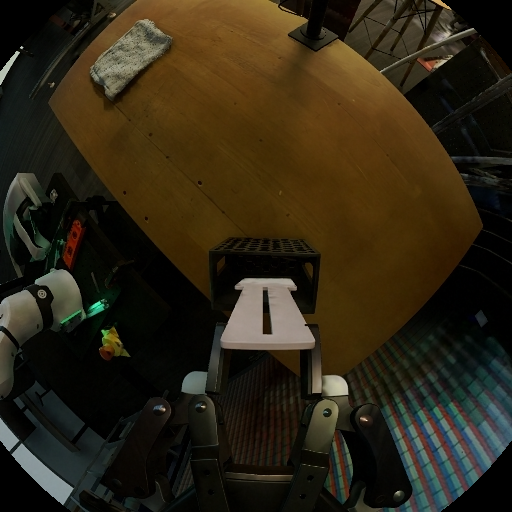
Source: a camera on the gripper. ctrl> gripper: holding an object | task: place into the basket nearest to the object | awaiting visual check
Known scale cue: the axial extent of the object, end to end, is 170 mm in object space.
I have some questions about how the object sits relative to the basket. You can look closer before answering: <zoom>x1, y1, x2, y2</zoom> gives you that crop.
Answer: <zoom>150, 260, 380, 490</zoom>
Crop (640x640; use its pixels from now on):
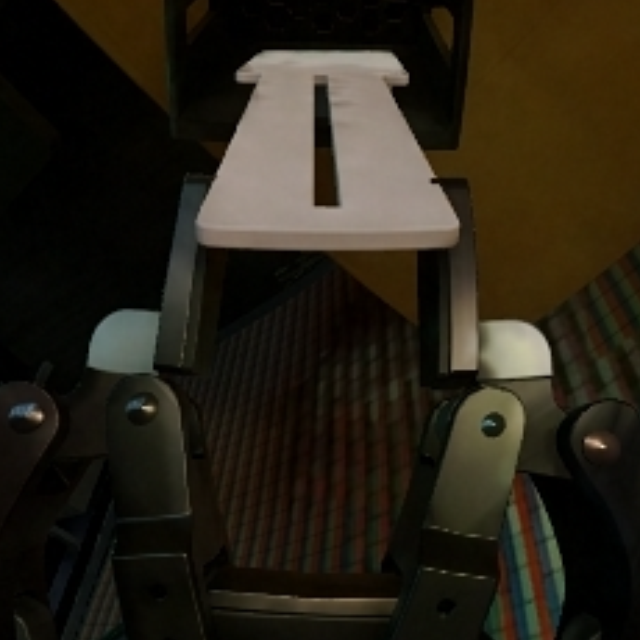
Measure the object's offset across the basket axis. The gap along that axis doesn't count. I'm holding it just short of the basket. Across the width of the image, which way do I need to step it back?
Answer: To the left.
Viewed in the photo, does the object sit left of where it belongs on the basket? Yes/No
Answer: No
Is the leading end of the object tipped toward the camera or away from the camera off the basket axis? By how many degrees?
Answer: away, 10°
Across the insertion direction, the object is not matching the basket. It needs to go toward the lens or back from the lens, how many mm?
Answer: Toward the lens, 8.9 mm.
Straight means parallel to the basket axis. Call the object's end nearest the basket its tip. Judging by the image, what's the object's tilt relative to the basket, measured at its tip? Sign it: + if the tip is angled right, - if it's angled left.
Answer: -2°
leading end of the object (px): (327, 83)
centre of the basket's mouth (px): (315, 59)
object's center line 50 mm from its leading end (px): (330, 111)
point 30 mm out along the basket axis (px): (312, 84)
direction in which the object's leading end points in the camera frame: [0.03, -0.04, 1.00]
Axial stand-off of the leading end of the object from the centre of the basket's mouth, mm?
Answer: Unclear from this far: roughly 0 to 24 mm. A closer look would settle it.
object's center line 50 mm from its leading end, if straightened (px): (323, 134)
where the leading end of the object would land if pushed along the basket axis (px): (327, 80)
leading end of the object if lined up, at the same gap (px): (315, 62)
